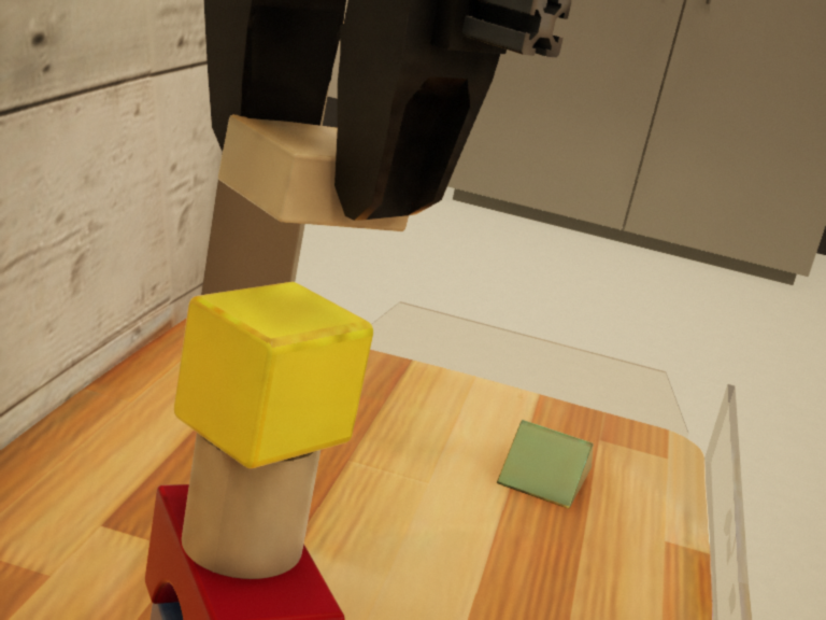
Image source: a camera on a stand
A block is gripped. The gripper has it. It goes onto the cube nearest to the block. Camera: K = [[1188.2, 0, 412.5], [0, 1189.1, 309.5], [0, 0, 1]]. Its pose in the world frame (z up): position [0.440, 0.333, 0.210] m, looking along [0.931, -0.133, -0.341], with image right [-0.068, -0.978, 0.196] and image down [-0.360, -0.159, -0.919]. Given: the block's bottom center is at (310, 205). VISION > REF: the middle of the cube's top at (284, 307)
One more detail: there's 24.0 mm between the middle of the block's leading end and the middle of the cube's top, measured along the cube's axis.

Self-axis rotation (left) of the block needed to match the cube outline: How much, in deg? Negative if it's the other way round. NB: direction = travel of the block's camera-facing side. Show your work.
Across its bottom, its midline runs from (246, 200) to (369, 211)
Matched to the cube, that would run from (254, 205) to (360, 206)
So it's rolled about 13° left
=> -13
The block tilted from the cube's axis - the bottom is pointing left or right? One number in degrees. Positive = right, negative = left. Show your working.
Bottom at (310, 205)
10 mm back along its center line: (320, 159)
If it were straight, that would be at (318, 159)
The difference has a component of 2.0 px right
At about 4.93 px/mm, that's 2.0 / 4.93 = 0.4 mm
Its rear end leans asin(0.4 / 10) = 2° that way, so its bottom points left
=> -2
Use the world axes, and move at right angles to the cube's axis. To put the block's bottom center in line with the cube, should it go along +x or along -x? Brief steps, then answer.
Move right ≈ -1.6 mm, along [-0.03, -1.00, 0.00]
Move farther from the camera ≈ 2.2 mm, along [1.00, -0.03, 0.00]
x: -1.6 × -0.03 + 2.2 × 1.0 = 2.2 mm
=> +x
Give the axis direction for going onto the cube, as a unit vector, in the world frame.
[0.00, 0.00, -1.00]
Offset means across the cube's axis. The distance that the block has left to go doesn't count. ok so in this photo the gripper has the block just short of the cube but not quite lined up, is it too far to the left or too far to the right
too far to the right
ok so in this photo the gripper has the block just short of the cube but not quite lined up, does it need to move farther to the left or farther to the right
farther to the left
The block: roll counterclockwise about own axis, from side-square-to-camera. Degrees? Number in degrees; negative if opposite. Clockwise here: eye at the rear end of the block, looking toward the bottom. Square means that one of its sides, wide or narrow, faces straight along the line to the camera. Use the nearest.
31
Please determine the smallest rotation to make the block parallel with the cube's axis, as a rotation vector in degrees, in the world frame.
[-2, -3, 0]
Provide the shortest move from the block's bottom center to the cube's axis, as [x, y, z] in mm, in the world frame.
[2.3, 1.5, 0.0]
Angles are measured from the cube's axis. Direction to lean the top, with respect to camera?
Toward the camera.
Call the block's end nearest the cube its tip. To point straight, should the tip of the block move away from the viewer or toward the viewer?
away
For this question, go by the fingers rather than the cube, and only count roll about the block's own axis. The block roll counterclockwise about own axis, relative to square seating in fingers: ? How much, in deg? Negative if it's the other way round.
-11
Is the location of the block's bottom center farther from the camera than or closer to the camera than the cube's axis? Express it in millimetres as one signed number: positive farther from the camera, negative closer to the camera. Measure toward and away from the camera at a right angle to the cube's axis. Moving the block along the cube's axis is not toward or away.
-2.2
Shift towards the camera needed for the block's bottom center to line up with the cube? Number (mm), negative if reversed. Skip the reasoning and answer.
-2.2
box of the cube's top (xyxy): [190, 277, 377, 342]
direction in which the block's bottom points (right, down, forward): [-0.23, 0.93, 0.28]
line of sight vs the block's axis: 77°
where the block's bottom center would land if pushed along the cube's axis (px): (291, 312)
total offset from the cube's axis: 2.7 mm
